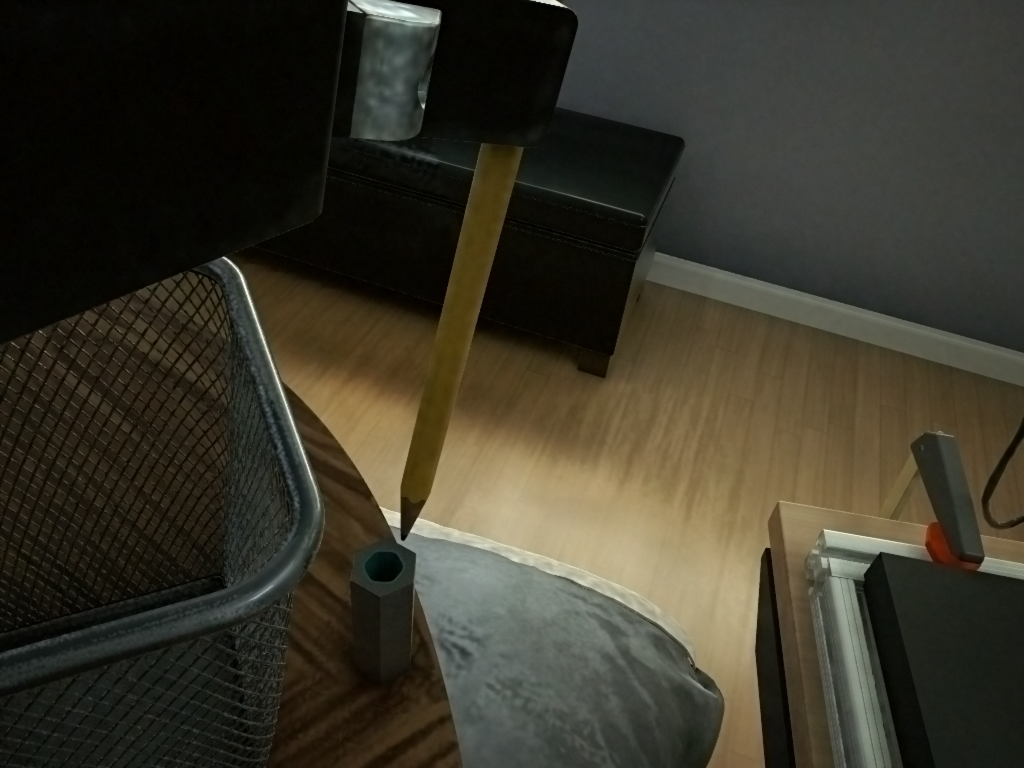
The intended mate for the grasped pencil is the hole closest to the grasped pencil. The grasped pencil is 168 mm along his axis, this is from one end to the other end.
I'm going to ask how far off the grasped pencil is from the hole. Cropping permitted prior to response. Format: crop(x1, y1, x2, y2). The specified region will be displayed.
crop(310, 470, 450, 610)
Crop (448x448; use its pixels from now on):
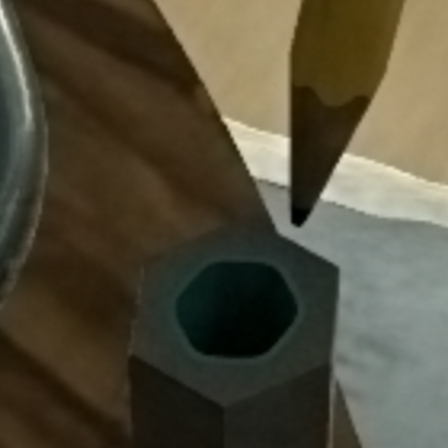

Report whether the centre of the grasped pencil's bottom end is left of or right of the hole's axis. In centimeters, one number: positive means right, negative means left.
0.5

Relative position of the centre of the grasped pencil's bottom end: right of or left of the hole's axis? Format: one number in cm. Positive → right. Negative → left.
0.5

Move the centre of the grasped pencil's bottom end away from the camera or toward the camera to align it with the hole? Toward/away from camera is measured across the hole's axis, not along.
Toward

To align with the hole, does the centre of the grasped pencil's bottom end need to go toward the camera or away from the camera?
Toward

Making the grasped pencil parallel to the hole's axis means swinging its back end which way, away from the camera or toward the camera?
Toward

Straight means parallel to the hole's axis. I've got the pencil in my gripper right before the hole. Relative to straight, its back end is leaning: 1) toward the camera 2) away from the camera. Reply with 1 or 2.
2

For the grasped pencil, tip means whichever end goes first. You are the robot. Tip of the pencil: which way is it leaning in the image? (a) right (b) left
b
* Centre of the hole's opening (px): [236, 308]
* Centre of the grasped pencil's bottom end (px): [296, 223]
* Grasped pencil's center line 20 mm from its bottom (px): [342, 45]
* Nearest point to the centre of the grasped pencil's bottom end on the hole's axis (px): [236, 300]
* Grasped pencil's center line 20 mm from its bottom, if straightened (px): [301, 62]
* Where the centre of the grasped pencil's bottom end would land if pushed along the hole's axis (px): [296, 232]
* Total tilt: 10.2°
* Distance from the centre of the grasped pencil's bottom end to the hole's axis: 0.8 cm
